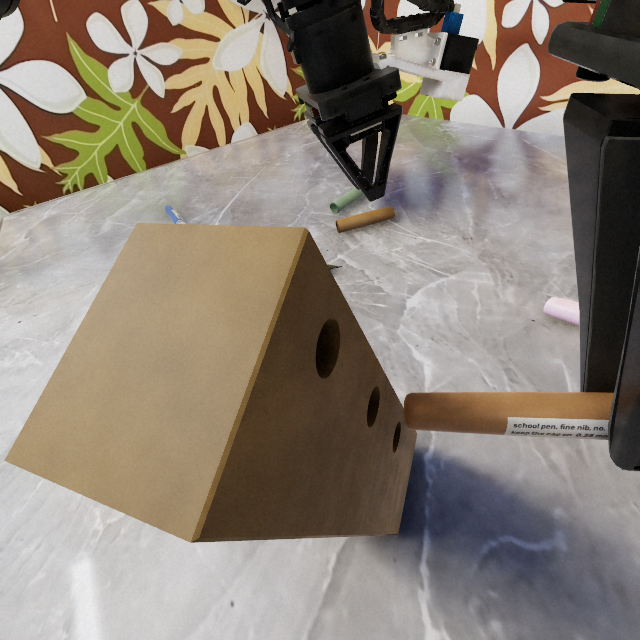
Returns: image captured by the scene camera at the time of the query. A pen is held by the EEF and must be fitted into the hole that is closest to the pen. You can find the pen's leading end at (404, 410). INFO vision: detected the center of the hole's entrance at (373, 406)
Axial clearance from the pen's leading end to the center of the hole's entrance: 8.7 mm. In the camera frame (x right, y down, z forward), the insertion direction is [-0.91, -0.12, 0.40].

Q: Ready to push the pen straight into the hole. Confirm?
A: Not yet. Swing the pen's rear end 10 degrees toward the bottom of the picture and 18 degrees to the near side, pivoting on its leading end. Shift the pen 1 mm toward the bottom of the picture and 1 mm to the far side. Then guide it straight in.

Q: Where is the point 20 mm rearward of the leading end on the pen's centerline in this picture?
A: (482, 412)

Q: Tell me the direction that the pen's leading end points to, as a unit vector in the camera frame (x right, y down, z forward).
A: [-1.00, -0.01, 0.08]

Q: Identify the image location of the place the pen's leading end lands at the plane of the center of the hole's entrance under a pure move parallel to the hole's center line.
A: (373, 404)

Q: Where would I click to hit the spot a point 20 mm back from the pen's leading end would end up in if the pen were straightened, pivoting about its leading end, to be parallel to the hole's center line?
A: (485, 427)
